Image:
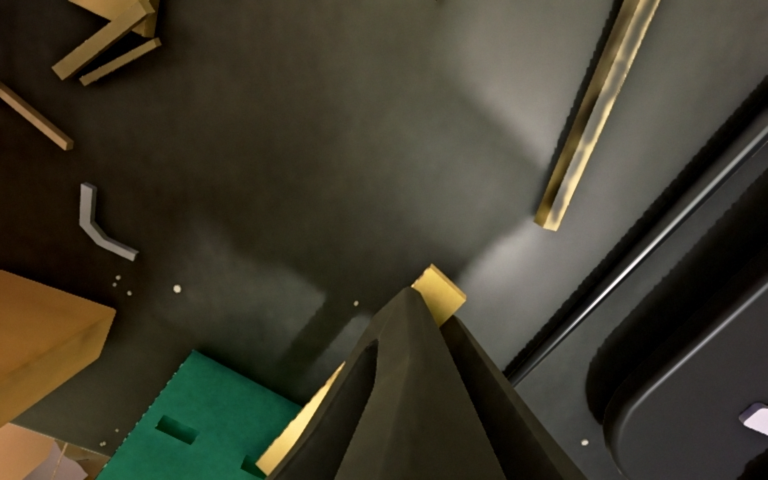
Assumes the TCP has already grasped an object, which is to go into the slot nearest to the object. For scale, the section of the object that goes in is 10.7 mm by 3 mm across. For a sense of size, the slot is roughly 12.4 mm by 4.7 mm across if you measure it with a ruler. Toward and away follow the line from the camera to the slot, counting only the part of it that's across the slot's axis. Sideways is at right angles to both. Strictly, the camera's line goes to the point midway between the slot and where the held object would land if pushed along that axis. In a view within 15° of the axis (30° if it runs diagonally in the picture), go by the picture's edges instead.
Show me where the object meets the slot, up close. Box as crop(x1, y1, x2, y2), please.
crop(220, 380, 320, 480)
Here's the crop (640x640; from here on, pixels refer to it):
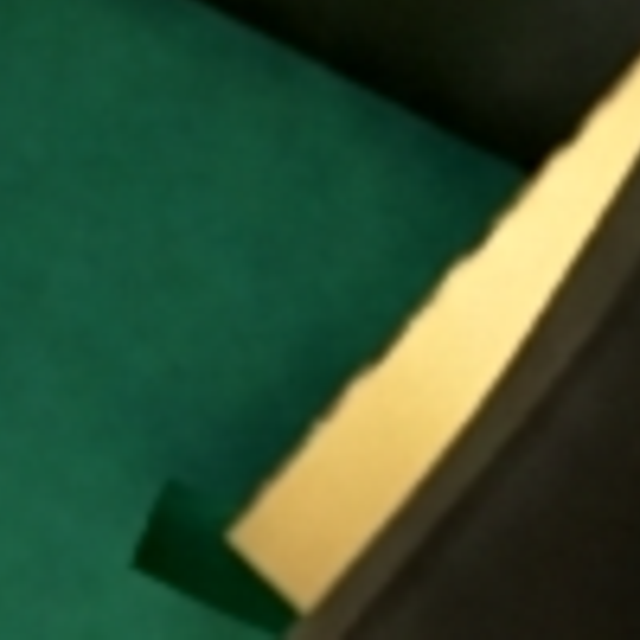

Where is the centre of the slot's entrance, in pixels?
(258, 574)

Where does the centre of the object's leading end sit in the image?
(318, 591)

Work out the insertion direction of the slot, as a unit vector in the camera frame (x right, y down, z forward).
[-0.57, 0.72, 0.39]

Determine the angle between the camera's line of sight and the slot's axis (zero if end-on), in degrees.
33.3

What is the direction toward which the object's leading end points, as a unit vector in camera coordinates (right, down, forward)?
[-0.59, 0.72, 0.37]

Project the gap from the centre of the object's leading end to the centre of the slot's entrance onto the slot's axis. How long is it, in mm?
2.4 mm

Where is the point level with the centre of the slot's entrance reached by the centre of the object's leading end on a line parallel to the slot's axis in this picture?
(296, 615)

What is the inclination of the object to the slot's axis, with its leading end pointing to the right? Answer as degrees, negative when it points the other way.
-0.2

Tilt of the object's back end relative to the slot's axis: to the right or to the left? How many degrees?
0.2 degrees right

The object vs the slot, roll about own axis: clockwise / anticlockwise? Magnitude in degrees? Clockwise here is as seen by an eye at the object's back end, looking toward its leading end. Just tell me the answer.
15.5 degrees clockwise

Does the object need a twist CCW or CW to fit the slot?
It needs a 15.5° twist CCW.

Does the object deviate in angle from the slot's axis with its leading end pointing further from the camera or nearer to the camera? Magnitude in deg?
1.3 degrees nearer

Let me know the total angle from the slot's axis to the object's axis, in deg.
1.3
